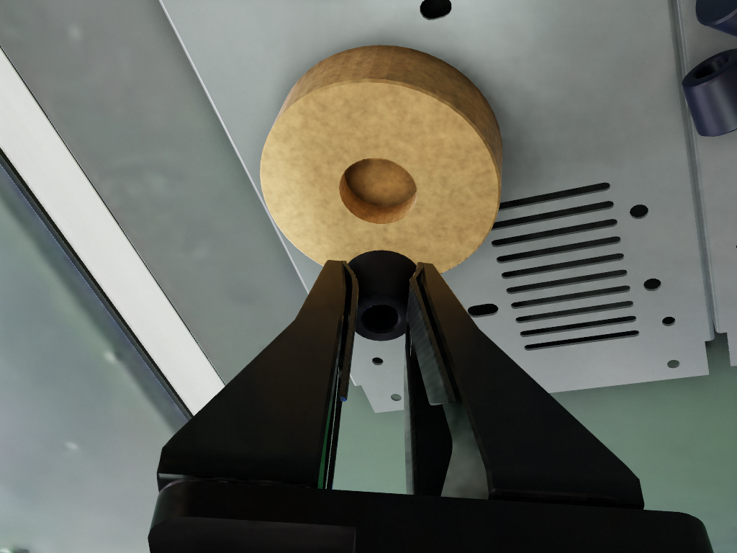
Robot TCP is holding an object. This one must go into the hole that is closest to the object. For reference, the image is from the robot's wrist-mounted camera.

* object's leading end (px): (381, 280)
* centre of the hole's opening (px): (377, 192)
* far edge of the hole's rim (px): (371, 222)
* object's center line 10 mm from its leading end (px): (380, 310)
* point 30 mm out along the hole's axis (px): (358, 268)
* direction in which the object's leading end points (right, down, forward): [0.03, -0.65, 0.76]
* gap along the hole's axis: 27.6 mm
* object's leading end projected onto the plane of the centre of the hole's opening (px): (396, 210)
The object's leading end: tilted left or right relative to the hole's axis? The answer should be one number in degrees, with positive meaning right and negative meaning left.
-7
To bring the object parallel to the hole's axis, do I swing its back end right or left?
left
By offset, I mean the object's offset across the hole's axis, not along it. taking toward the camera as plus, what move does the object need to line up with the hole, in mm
+4.1 mm
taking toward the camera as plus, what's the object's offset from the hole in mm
-4.1 mm
